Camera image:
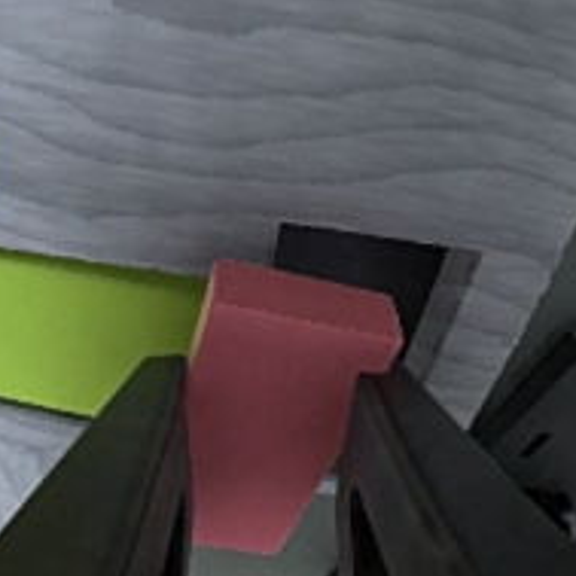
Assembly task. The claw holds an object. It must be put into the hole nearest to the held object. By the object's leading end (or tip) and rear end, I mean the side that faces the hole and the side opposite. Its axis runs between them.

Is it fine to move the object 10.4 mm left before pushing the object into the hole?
No. That move goes the wrong way. Tilt the object's rear end 4.8 deg left and 3.6 deg farther from the camera, pivoting on its leading end. Turn it 8.4 deg counterclockwise, as seen from its rear end. Shift the object 10.4 mm right. Then slide it straight in.

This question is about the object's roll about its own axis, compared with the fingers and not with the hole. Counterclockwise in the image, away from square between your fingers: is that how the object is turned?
No

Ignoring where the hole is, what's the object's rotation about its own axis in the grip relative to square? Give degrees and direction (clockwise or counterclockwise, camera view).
14.1° clockwise
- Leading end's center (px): (252, 412)
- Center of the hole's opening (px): (336, 382)
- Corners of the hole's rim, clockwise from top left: (276, 221), (479, 252), (373, 483), (233, 468)
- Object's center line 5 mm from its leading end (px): (252, 444)
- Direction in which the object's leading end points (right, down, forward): [-0.02, -0.56, 0.83]
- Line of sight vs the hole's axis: 49.1 deg

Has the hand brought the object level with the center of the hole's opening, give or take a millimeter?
No
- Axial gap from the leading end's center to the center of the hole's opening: 5.3 mm
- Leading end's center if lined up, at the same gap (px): (337, 414)
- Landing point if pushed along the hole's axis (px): (255, 380)
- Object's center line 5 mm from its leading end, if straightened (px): (248, 445)
